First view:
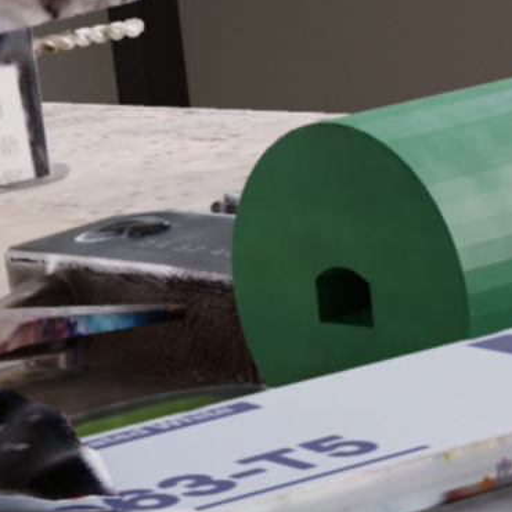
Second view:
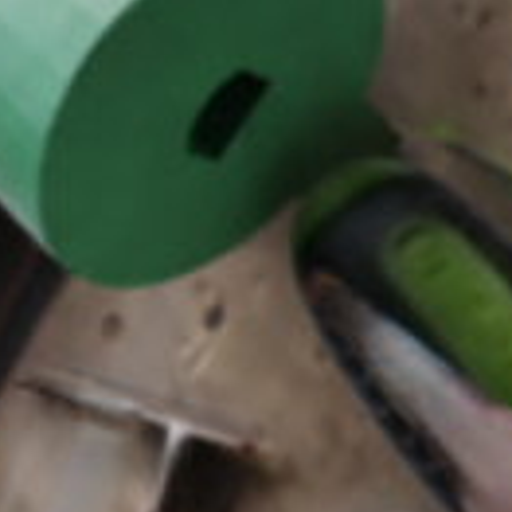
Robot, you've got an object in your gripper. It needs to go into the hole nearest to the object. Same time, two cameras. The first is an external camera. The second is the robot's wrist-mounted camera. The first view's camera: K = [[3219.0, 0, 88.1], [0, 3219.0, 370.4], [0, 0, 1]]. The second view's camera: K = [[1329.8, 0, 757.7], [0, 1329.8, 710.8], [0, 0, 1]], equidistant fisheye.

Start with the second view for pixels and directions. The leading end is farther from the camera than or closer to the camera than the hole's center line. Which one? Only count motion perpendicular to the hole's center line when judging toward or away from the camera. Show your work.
The second view: leading end at x=312, y=276, hole at x=223, y=114
The first view: leading end at x=181, y=311, hole at x=343, y=295
Let g be the gap along the axis, d the offset away from the second view's camera, and s the offset downward in the second view
s ≈ 8.2 mm
In the second view it looks 22.6 mm out along the axis: 0.8 g + 0.6 d - 0.02 s = 22.6
In the first view it looks -4.6 mm across the axis (down is positive): 0.88 d - 0.48 s = -4.6
Solving: g = 29.0 mm, d = -0.8 mm
Answer: Closer
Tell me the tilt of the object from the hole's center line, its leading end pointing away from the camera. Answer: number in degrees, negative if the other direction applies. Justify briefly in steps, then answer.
Leading end at x=312, y=276
30 mm back along its center line: x=455, y=419
If it were straight, that would be at x=472, y=421
The difference has a component of 11.6 px closer to the camera
At about 2.91 px/mm, that's 11.6 / 2.91 = 4.0 mm
Its tail end leans asin(4.0 / 30) = 8° that way, so its leading end points farther from the camera
Answer: +8
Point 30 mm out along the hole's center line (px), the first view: x=208, y=332
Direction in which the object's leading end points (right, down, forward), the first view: [0.79, -0.08, 0.61]
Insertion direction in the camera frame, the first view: [0.78, -0.21, 0.58]
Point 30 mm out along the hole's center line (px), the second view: x=362, y=234
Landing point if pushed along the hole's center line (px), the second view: x=180, y=158
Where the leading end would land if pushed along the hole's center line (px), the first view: x=311, y=276
